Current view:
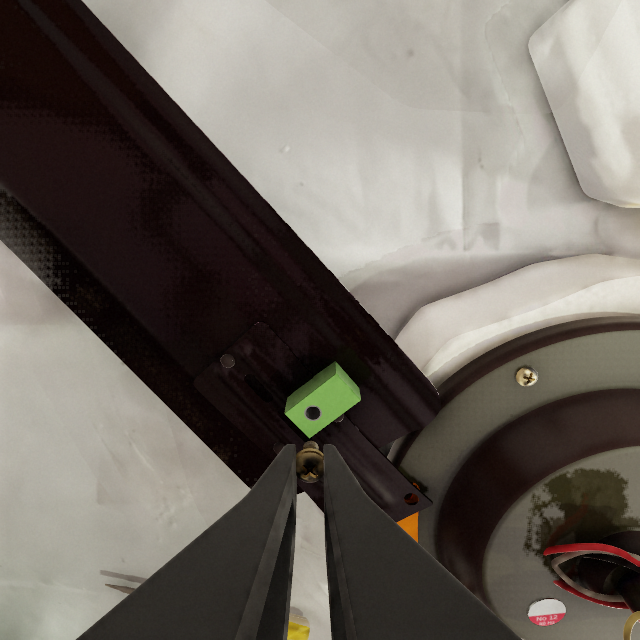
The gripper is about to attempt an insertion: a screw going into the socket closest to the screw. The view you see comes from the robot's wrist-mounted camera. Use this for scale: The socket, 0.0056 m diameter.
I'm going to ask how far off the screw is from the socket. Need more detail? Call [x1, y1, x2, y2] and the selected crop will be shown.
[250, 370, 390, 510]
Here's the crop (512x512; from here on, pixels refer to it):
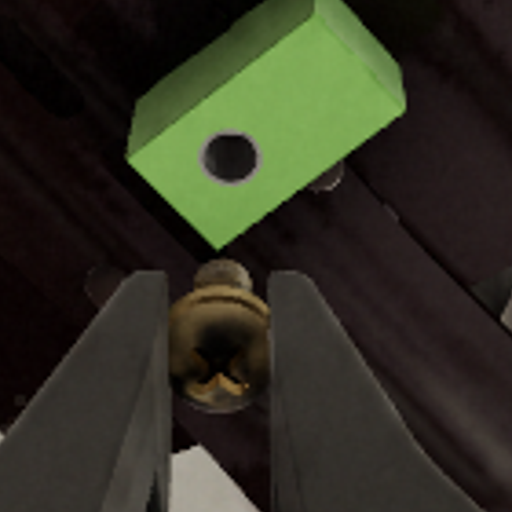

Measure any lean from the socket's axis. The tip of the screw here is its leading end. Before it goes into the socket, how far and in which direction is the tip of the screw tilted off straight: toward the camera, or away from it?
4.5° away from the camera

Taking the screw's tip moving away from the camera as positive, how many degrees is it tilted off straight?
4.5°

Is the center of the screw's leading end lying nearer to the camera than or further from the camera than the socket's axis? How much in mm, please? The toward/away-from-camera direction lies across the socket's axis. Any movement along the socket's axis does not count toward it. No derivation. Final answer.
Nearer, 1.7 mm
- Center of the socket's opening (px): (230, 157)
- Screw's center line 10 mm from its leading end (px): (219, 349)
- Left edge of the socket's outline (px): (202, 156)
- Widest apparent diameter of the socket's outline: 55 px
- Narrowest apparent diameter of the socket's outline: 48 px
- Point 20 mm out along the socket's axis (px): (222, 276)
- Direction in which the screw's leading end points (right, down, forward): [0.00, -0.23, 0.97]
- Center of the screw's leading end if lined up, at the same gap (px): (221, 297)
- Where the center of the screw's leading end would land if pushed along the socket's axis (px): (231, 143)
